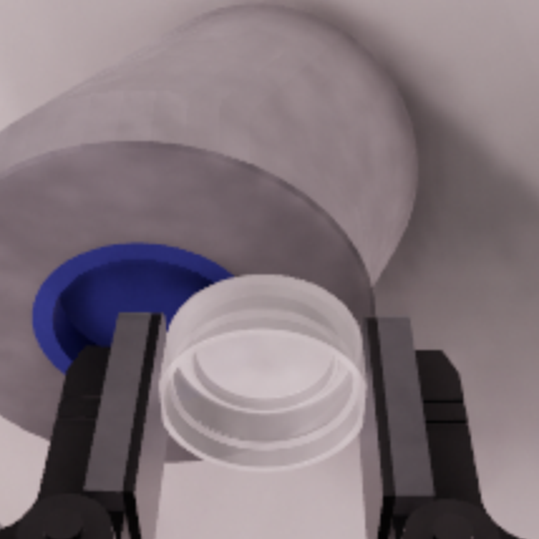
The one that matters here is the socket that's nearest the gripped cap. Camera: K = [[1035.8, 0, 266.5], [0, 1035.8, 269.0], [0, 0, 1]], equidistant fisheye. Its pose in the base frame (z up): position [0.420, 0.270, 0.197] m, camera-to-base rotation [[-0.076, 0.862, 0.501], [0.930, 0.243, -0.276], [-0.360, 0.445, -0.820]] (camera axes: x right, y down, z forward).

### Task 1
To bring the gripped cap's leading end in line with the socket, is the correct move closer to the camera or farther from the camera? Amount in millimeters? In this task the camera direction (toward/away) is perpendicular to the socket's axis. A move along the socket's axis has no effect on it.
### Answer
7.8 mm farther
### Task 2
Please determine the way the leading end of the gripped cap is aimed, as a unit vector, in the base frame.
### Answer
[-0.18, -0.36, -0.92]
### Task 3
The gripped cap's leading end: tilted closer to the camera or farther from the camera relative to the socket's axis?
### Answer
farther
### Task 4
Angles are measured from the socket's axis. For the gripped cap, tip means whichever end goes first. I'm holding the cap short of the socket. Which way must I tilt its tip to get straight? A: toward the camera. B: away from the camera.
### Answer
A
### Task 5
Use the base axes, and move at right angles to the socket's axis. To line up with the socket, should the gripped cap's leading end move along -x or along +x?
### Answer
+x
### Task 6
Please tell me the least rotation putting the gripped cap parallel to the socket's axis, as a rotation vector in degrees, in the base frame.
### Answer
[-1, 2, -1]
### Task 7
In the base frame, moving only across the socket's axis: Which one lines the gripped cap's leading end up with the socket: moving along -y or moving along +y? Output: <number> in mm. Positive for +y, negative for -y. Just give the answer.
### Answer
-18.8
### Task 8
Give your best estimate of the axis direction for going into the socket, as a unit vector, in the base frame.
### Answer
[-0.22, -0.38, -0.90]
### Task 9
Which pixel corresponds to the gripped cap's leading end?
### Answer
[264, 346]
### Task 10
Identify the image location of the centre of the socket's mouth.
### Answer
[145, 329]
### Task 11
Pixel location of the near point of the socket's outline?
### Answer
[145, 259]
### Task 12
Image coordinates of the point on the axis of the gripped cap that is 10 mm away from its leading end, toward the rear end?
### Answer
[263, 391]
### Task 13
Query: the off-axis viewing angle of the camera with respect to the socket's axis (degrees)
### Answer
47
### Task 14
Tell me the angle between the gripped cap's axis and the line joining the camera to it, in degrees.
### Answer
45
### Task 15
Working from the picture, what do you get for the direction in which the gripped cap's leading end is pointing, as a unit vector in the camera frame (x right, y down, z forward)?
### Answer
[0.01, -0.65, 0.76]
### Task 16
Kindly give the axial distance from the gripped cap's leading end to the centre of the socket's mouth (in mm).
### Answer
9.9
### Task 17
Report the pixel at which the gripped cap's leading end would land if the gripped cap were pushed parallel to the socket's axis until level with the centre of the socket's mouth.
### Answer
[263, 302]
